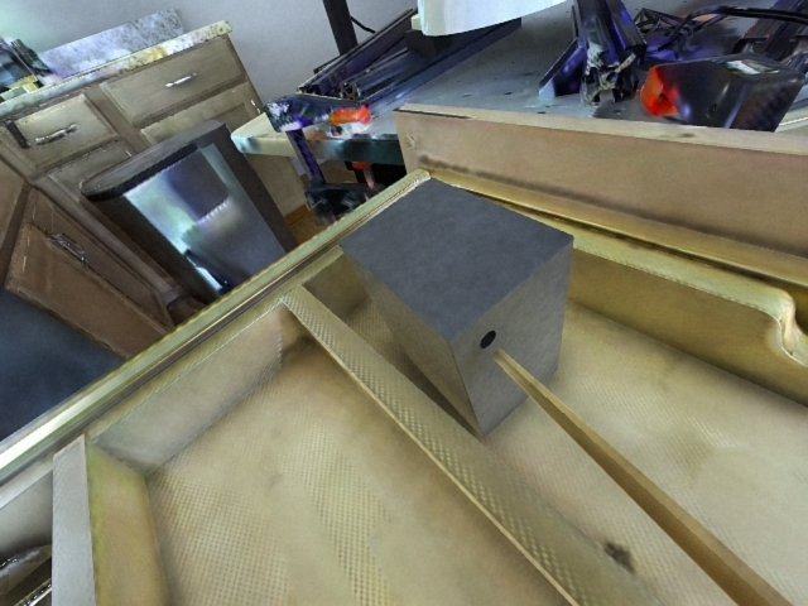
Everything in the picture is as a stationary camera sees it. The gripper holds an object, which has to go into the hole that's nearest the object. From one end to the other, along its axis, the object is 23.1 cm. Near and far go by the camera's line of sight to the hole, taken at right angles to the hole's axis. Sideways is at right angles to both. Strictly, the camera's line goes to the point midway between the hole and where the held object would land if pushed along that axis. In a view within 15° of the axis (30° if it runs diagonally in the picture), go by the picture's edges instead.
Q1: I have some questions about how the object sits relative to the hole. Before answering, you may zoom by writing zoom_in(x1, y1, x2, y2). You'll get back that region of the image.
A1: zoom_in(430, 300, 580, 450)
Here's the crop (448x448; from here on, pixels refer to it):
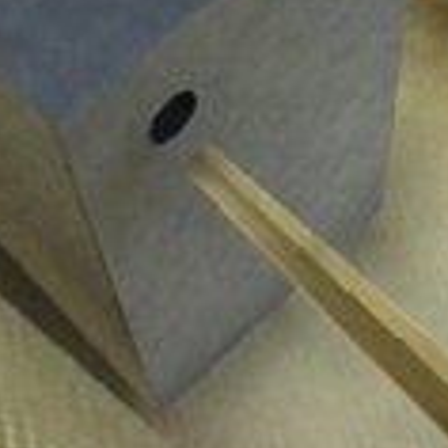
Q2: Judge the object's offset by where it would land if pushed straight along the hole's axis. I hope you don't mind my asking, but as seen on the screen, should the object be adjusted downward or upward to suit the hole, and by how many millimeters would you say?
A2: Upward, 1 mm
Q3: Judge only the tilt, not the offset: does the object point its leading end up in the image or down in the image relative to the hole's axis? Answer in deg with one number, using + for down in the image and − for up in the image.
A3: -4
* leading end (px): (199, 159)
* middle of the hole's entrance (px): (173, 117)
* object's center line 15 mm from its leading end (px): (354, 304)
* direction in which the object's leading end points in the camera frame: [-0.51, -0.56, 0.65]
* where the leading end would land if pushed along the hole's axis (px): (159, 126)
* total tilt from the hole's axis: 4°
